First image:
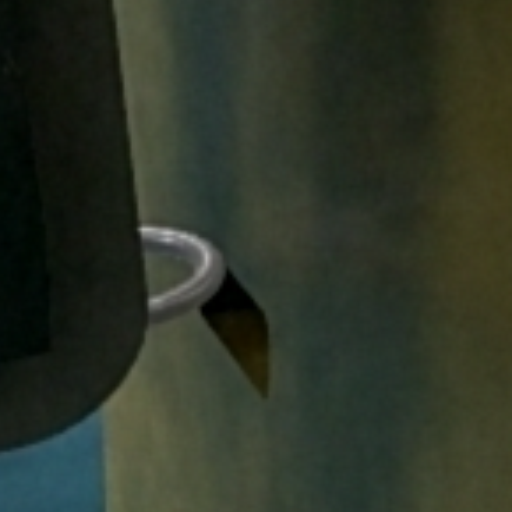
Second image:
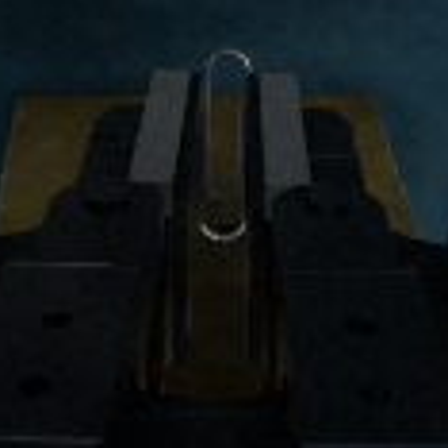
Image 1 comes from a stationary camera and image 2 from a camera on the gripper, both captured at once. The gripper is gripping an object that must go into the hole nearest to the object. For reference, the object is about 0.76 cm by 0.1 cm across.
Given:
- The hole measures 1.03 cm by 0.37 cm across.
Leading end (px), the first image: [220, 256]
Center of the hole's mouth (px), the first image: [231, 314]
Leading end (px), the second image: [223, 240]
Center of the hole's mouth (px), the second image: [251, 232]
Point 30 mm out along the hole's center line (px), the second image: [258, 43]
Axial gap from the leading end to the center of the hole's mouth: 1 mm
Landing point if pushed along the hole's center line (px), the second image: [222, 249]
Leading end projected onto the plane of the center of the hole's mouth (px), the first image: [264, 251]

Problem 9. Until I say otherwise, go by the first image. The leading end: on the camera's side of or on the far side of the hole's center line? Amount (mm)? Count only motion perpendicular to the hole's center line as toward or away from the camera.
6 mm to the camera's side

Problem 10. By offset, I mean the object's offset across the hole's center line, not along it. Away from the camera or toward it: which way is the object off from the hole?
toward

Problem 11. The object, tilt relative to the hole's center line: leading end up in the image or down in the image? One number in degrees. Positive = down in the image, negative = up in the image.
-5

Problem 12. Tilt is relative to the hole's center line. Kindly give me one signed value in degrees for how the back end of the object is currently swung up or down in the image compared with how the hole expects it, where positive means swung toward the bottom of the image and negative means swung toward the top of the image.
+5°

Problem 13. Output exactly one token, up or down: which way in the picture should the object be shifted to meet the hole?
down

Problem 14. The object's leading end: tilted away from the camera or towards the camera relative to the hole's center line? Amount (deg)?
1 degree towards
